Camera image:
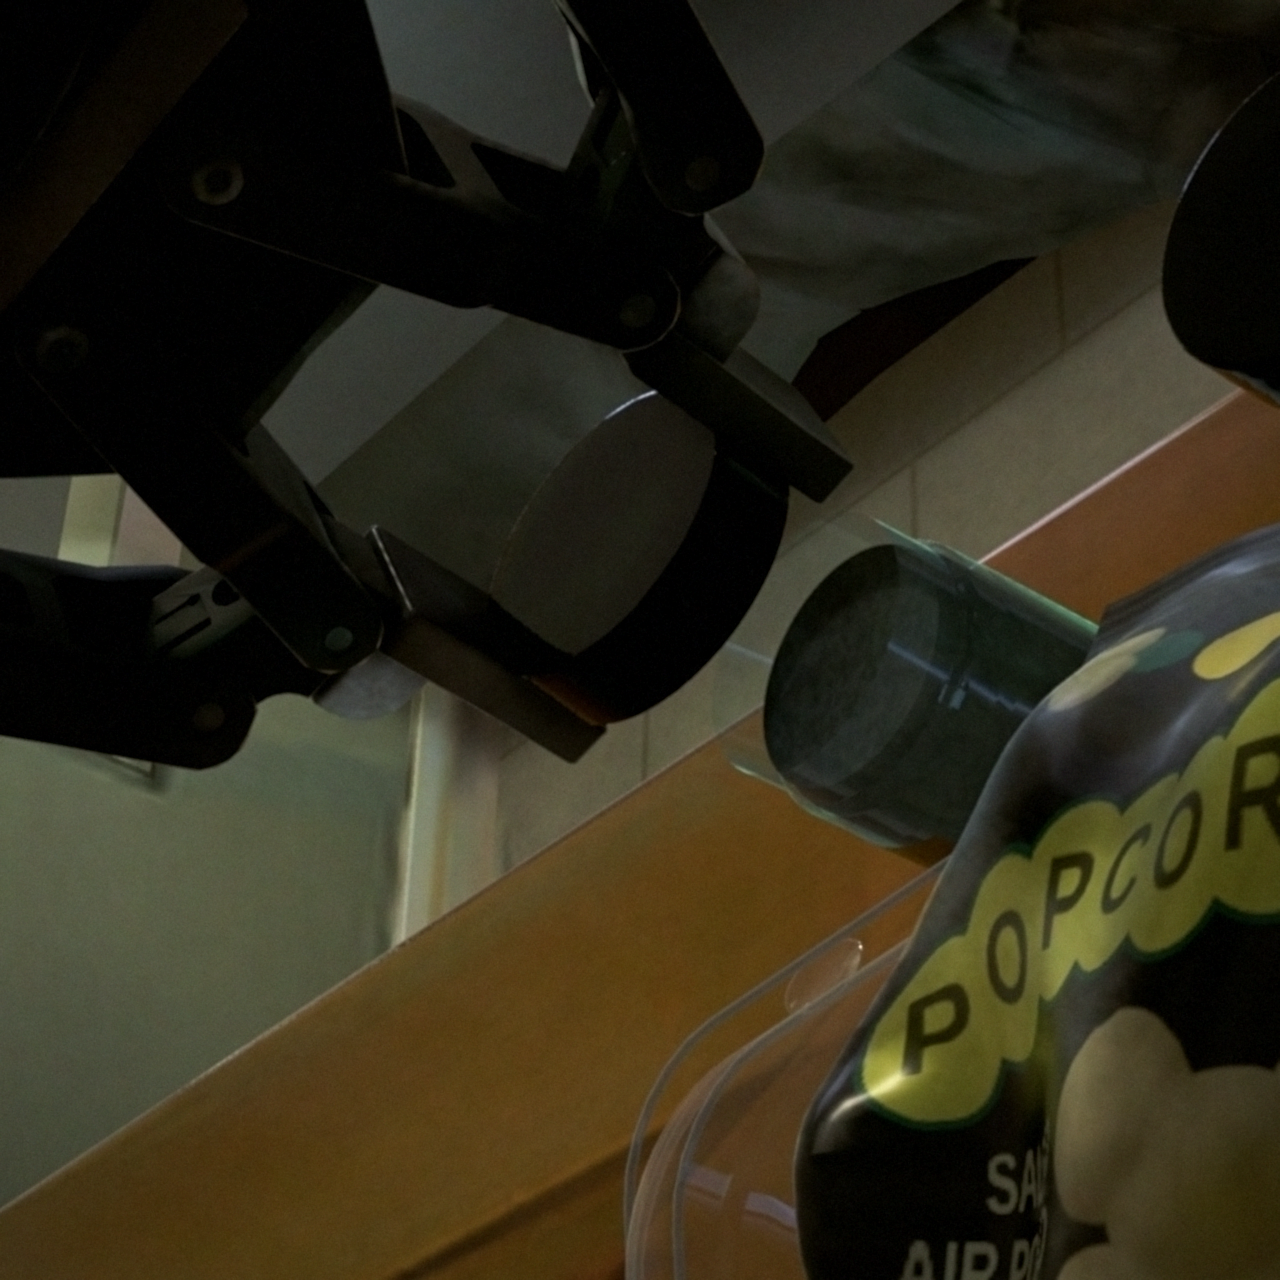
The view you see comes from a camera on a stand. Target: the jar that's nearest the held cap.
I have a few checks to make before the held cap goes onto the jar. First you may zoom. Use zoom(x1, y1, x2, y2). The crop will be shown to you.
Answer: zoom(300, 230, 1070, 1000)
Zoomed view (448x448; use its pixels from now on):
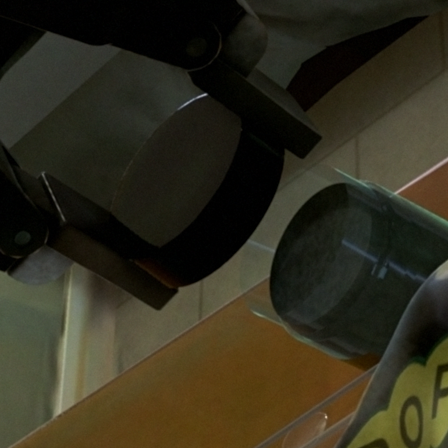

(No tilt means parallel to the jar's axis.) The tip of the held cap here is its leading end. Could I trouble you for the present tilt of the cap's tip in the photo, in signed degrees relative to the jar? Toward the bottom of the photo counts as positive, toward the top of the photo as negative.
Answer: +8°

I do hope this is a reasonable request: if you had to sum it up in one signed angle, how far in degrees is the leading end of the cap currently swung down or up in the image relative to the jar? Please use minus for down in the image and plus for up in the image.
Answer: -8°

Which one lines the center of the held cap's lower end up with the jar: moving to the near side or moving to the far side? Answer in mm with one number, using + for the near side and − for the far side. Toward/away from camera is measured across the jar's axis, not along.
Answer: -4

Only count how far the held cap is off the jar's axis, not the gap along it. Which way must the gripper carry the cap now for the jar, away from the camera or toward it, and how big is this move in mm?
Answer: Away from the camera, 4 mm.
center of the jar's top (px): (319, 252)
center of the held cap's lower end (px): (214, 203)
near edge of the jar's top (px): (358, 272)
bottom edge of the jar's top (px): (284, 321)
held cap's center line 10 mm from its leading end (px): (183, 180)
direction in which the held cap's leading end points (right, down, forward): [0.72, 0.50, 0.48]
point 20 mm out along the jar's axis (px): (254, 221)

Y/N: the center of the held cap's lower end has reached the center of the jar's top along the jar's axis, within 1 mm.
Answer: no
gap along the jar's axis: 34 mm
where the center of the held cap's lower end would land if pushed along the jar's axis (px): (327, 259)
